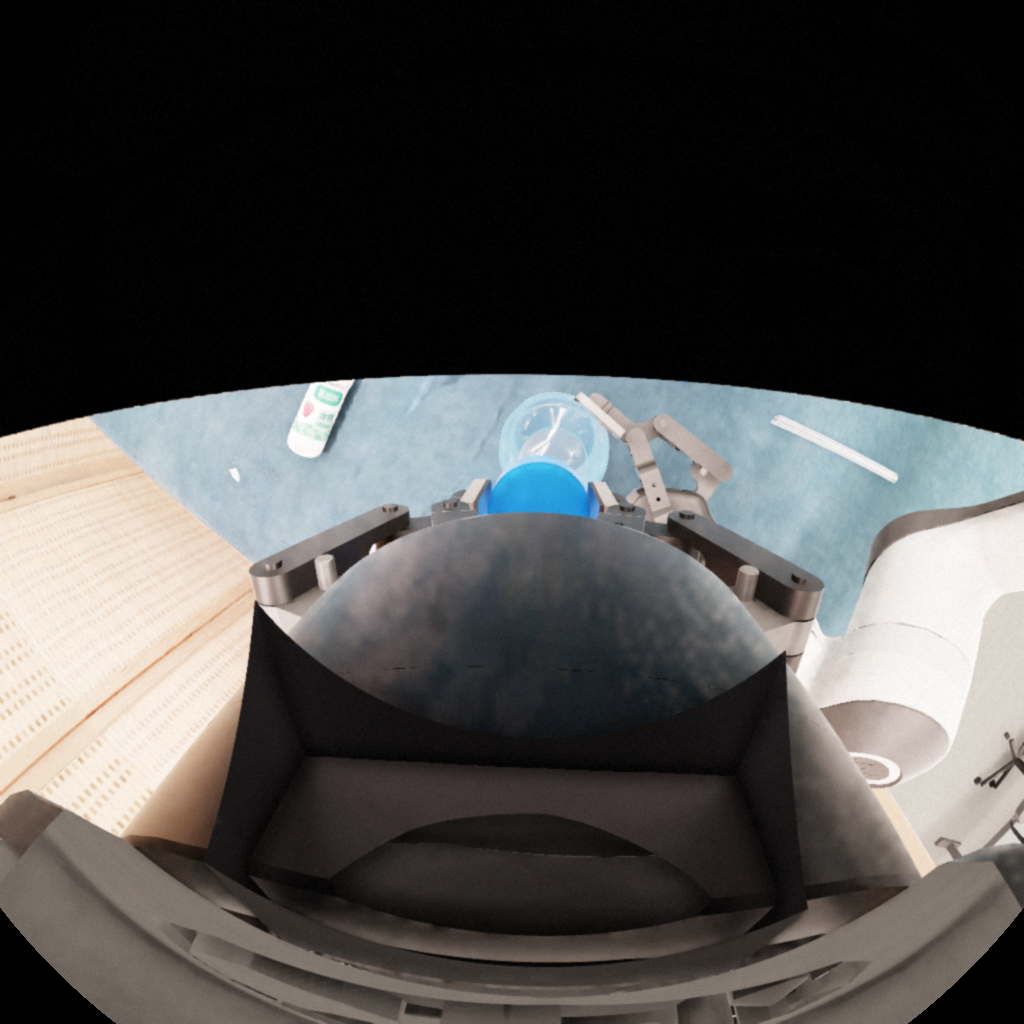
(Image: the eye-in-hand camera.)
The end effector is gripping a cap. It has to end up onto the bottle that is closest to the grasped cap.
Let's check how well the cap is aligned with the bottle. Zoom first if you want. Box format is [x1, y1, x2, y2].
[470, 400, 690, 620]
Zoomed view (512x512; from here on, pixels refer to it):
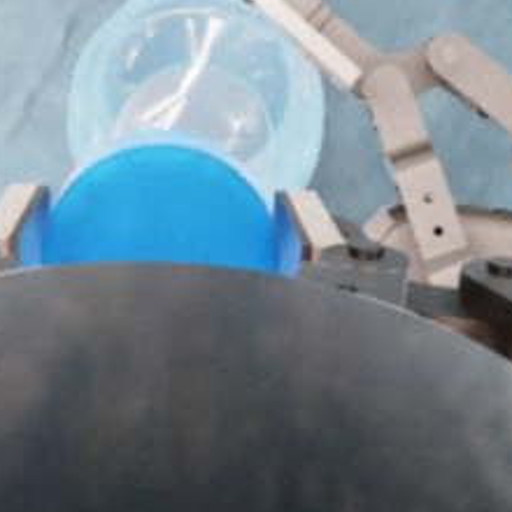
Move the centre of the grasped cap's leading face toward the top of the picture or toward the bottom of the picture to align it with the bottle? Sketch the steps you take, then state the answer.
Leading end at [161, 238], bottle at [193, 151]
Gap along the axis ≈ 24.6 mm
Pushed straight on, it lands at [165, 210]
Its miss has a component of 60.1 px toward the bottom of the picture
Scale that way ≈ 4.79 px/mm
Offset = 60.1 / 4.79 = 12.5 mm
So: up
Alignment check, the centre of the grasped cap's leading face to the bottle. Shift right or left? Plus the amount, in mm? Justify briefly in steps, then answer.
Leading end at [161, 238], bottle at [193, 151]
Gap along the axis ≈ 24.6 mm
Pushed straight on, it lands at [165, 210]
Its miss has a component of 26.8 px left
Scale that way ≈ 4.87 px/mm
Offset = 26.8 / 4.87 = 5.5 mm
So: 5.5 mm right
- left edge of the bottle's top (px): [110, 149]
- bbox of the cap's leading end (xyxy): [52, 129, 271, 342]
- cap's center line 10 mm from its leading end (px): [160, 251]
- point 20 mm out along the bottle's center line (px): [193, 167]
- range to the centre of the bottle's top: 21.2 cm
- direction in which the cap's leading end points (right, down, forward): [0.07, -0.25, 0.97]
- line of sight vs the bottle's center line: 9°
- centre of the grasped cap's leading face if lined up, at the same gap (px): [192, 171]
